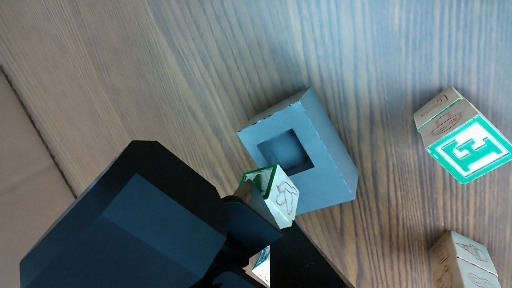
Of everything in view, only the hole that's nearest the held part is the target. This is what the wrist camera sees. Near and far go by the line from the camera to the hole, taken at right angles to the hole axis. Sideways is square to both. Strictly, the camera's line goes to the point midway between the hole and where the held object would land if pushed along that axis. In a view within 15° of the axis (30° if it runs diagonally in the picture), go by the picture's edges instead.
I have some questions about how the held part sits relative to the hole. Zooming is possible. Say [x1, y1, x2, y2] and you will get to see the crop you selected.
[200, 90, 350, 240]
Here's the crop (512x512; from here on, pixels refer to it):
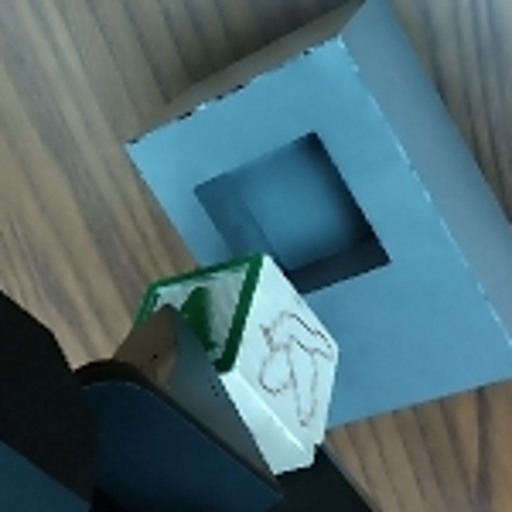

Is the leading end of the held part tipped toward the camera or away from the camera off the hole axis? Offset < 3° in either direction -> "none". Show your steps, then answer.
Leading end at (244, 313)
10 mm back along its center line: (233, 350)
If it were straight, that would be at (228, 339)
The difference has a component of 8.1 px away from the camera
At about 3.85 px/mm, that's 8.1 / 3.85 = 2.1 mm
Its rear end leans asin(2.1 / 10) = 12° that way, so its leading end points toward the camera
So: toward

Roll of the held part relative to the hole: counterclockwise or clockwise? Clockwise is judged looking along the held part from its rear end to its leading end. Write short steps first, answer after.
Across its leading end, its midline runs from (187, 327) to (305, 298)
Matched to the hole, that would run from (190, 330) to (302, 294)
So it's rolled about 4° clockwise
So: clockwise

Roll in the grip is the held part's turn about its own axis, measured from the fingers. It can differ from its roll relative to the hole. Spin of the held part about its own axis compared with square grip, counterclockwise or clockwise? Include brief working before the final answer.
Across its leading end, its midline runs from (187, 327) to (305, 298)
Square in the fingers, that would run from (195, 334) to (297, 289)
So it's rolled about 11° clockwise
So: clockwise

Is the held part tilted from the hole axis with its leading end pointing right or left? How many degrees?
left, 12°

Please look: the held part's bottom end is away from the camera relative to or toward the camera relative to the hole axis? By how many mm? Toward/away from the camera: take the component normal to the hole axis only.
away, 10.4 mm

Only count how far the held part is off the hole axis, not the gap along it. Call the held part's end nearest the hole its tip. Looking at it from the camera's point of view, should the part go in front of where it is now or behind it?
front

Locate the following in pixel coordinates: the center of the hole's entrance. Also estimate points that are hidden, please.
(289, 224)

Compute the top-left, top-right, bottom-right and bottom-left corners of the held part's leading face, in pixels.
(147, 281), (266, 248), (341, 345), (224, 369)

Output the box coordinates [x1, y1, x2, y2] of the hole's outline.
[191, 130, 392, 309]

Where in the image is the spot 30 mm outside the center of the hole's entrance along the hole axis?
(246, 293)

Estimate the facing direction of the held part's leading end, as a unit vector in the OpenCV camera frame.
[0.25, -0.66, 0.71]

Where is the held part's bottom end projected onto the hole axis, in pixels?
(258, 274)

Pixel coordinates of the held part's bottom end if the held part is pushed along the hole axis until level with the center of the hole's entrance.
(275, 261)

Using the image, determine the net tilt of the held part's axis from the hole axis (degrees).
17°
